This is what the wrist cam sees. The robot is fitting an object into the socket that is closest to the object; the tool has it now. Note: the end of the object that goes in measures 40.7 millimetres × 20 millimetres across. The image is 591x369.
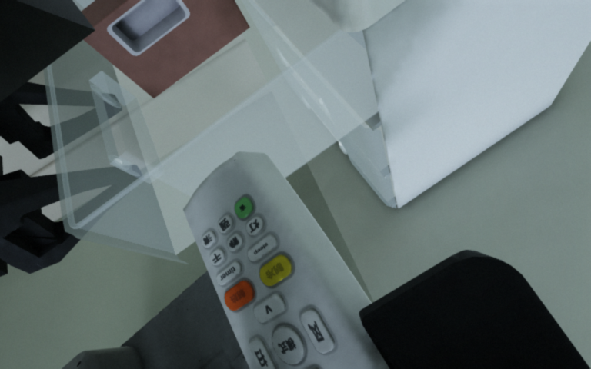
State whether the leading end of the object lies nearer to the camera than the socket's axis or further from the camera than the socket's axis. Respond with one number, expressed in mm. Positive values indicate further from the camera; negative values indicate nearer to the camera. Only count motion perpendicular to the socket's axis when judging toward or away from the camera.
-1.9
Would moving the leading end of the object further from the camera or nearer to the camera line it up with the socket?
further
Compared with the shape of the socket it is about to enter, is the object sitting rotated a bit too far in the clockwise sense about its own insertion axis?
No
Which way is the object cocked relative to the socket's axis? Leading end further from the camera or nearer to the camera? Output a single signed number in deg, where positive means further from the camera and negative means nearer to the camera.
-14
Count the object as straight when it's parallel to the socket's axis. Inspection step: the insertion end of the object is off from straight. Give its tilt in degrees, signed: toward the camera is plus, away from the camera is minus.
14°
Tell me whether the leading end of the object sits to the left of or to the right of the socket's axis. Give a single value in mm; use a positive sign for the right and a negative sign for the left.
-0.3
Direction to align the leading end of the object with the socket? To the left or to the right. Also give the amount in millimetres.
right, 0.3 mm
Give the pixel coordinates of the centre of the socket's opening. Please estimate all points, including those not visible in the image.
(150, 21)
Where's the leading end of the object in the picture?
(221, 176)
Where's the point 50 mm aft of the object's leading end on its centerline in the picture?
(283, 289)
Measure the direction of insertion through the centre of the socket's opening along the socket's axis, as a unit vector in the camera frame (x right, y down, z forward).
[-0.46, -0.74, 0.50]
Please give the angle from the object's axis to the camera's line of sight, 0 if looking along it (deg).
66 deg
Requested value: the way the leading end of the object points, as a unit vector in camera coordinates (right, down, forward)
[-0.50, -0.82, 0.27]
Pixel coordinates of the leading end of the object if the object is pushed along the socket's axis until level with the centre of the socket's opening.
(148, 18)
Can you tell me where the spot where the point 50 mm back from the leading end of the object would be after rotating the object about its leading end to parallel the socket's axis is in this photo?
(274, 288)
